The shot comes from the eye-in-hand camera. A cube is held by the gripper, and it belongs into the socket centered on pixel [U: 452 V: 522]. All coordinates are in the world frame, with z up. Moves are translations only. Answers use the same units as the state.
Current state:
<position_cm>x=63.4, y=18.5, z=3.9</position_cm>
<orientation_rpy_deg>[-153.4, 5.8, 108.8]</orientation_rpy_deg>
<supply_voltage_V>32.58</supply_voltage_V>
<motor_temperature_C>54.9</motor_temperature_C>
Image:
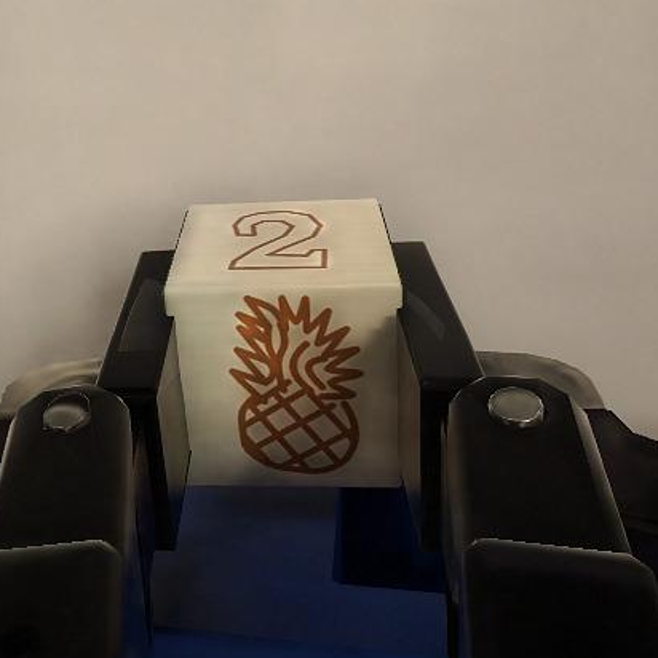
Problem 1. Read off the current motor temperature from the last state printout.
54.9 C
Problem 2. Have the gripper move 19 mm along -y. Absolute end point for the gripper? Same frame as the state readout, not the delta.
x=63.4, y=16.6, z=3.9
